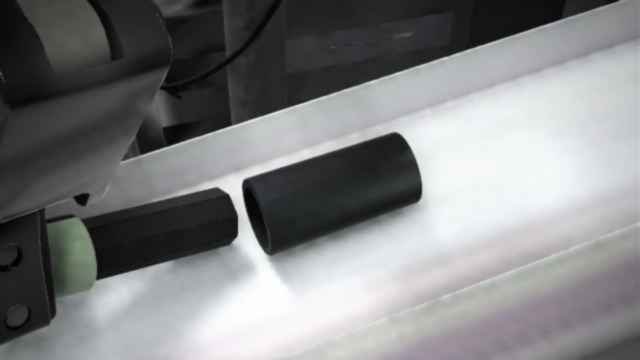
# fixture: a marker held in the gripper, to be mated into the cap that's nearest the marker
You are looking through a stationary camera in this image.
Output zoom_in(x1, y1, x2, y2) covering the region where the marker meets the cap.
zoom_in(0, 50, 310, 360)
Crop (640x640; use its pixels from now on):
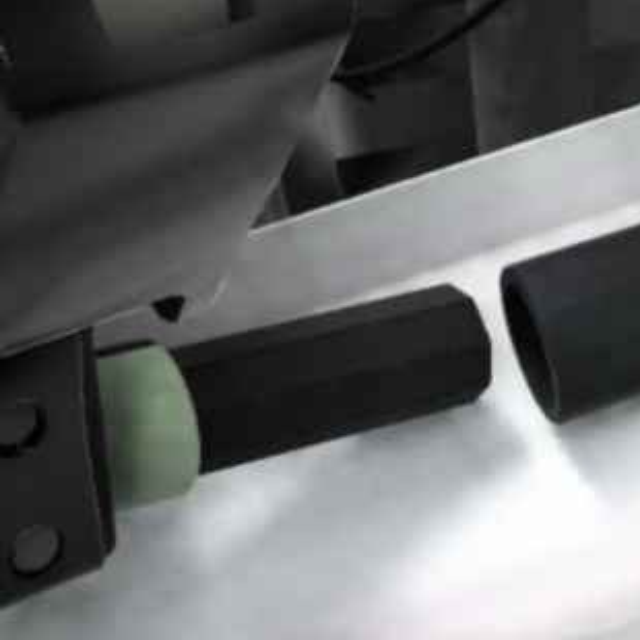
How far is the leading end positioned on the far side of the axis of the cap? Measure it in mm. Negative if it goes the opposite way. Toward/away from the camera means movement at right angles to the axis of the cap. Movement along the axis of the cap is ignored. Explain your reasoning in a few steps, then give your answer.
Leading end at (460, 342), cap at (529, 346)
Gap along the axis ≈ 6.5 mm
Pushed straight in, it lands at (514, 324)
Its miss has a component of 6.8 px away from the camera
Scale that way ≈ 1.77 px/mm
Offset = 6.8 / 1.77 = 3.8 mm
So: 3.8
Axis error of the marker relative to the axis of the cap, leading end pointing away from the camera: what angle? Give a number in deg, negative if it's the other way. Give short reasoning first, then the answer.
If it were straight, the marker would be seen about 80° from end-on
It's seen about 61° from end-on
Its back end leans 80 - 61 = 19° toward the camera, so its leading end points away from the camera
So: 19
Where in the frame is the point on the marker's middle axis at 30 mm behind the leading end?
(220, 403)
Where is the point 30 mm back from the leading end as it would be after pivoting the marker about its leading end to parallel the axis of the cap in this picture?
(205, 428)
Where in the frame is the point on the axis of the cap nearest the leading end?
(474, 365)
